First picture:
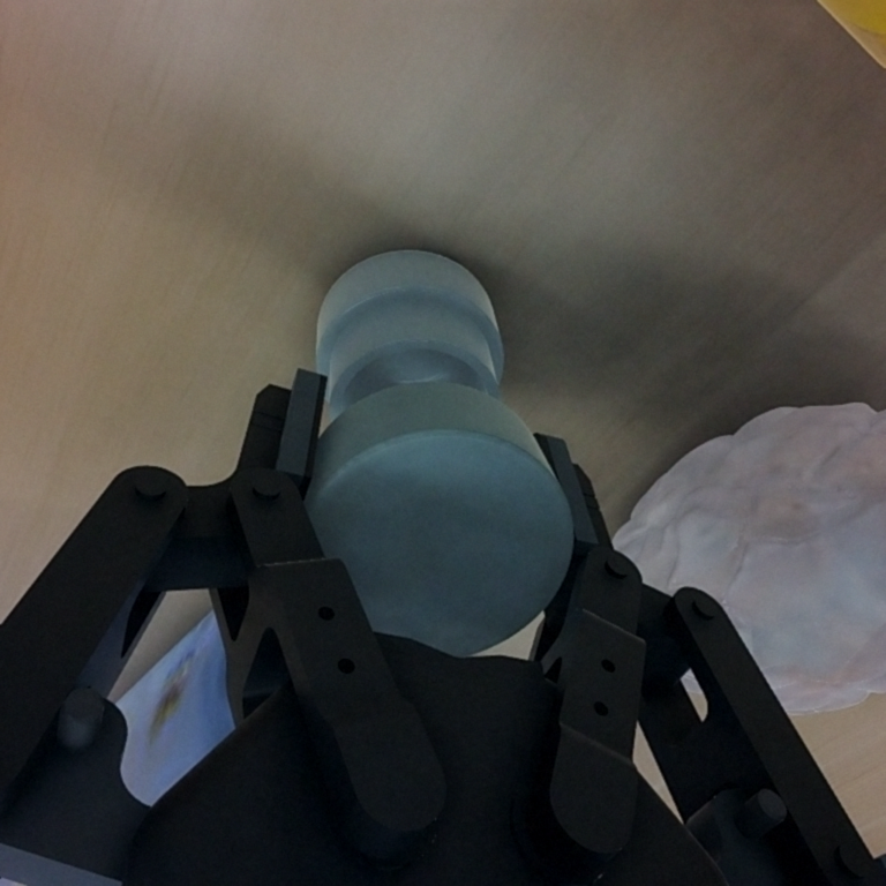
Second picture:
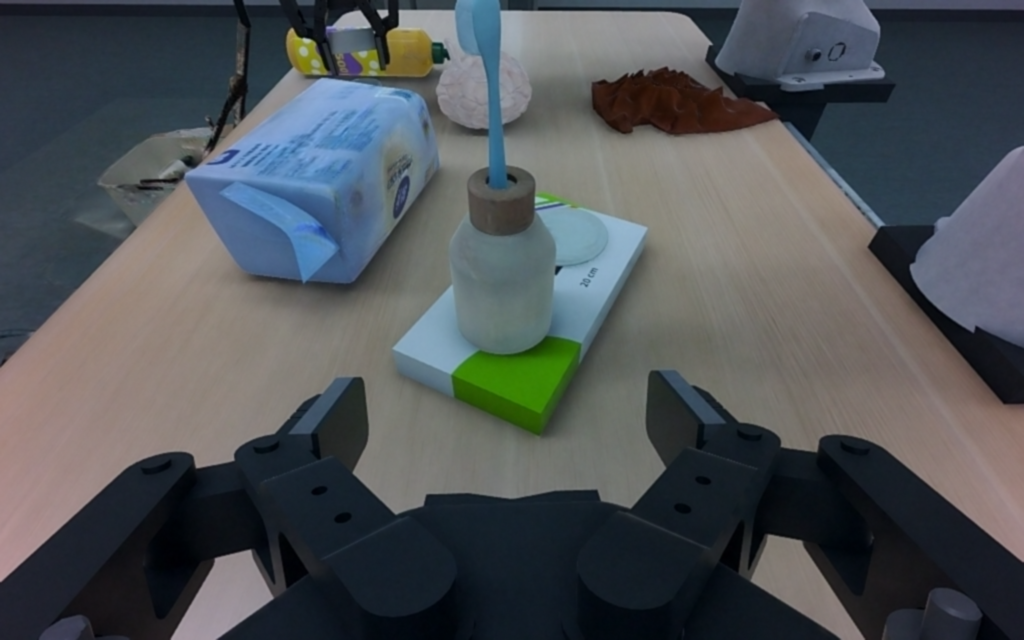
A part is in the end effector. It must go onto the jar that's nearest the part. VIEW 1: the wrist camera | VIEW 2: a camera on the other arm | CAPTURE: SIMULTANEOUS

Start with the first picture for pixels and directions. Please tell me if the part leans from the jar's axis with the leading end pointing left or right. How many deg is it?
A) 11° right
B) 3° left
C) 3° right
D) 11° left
B

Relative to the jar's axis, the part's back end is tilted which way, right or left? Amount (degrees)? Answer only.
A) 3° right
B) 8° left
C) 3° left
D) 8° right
A

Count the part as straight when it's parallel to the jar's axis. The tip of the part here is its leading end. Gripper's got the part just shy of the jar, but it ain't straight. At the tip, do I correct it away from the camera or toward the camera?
Toward

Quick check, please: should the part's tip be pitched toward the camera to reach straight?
Yes

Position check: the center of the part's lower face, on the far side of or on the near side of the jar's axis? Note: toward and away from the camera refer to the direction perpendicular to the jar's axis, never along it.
Near side

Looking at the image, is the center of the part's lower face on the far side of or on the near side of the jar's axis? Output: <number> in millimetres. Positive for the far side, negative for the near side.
-5.3
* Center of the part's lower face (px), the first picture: [425, 495]
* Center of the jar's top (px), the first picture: [415, 411]
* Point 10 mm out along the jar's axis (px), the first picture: [418, 436]
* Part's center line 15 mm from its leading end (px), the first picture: [433, 533]
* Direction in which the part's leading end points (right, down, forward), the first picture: [-0.13, -0.45, 0.88]
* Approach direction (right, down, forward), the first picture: [-0.10, -0.66, 0.75]
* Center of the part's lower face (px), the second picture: [355, 51]
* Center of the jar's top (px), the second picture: [363, 84]
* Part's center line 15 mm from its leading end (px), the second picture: [351, 37]
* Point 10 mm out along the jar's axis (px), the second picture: [361, 75]
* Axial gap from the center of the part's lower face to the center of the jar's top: 35.8 mm
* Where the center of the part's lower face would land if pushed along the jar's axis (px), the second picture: [361, 82]
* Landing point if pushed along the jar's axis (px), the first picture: [413, 394]

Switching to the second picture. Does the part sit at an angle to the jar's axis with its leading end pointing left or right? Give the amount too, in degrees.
1° right
